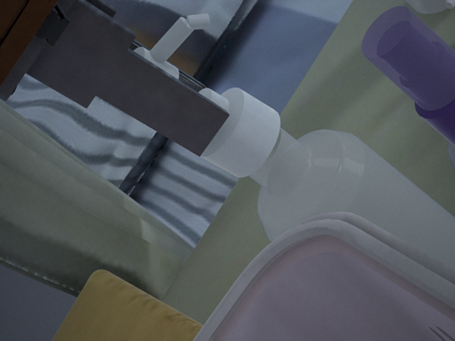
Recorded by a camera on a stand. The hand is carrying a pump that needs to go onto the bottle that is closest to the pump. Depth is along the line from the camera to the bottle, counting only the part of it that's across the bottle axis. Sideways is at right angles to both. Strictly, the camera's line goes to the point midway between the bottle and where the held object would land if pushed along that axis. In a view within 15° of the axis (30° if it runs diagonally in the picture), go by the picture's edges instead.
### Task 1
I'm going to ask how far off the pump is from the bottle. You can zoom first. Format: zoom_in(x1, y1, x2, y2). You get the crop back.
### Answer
zoom_in(210, 90, 360, 240)
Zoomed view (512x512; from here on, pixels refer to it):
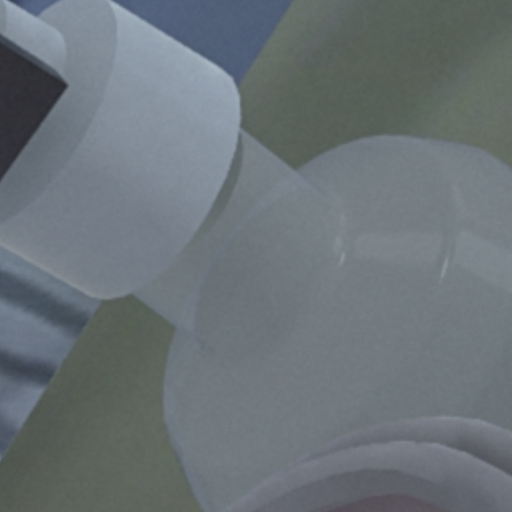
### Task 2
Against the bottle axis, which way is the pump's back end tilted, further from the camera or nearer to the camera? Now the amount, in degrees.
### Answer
1.4° further
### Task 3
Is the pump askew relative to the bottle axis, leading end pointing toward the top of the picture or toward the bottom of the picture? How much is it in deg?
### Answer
4.1° up
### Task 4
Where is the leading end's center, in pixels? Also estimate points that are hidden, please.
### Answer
(158, 184)
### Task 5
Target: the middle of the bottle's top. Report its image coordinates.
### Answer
(265, 272)
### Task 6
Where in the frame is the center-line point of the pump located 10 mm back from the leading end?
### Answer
(79, 133)
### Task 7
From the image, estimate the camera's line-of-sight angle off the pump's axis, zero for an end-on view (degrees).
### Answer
61.9
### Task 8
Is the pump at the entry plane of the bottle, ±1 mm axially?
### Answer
No
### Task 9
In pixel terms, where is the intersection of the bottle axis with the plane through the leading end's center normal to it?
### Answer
(155, 188)
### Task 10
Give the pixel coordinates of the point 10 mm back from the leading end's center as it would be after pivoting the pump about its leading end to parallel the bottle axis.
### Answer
(85, 128)
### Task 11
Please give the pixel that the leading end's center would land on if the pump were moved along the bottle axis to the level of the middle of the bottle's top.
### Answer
(268, 268)
